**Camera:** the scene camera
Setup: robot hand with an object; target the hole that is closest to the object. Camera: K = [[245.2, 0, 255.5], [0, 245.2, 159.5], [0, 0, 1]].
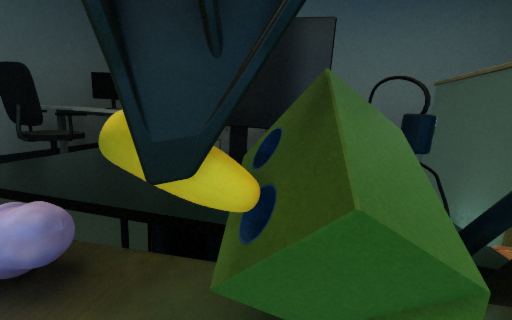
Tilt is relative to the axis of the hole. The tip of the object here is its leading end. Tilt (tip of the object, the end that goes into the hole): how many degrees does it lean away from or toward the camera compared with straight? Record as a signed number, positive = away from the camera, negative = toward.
-7°
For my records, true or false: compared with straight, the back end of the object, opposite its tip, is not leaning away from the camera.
False
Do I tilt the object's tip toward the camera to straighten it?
No.
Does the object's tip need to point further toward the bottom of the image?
Yes
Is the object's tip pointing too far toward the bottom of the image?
No
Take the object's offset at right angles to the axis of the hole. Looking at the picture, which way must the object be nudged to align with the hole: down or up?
Down
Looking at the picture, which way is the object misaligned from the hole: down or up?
Up
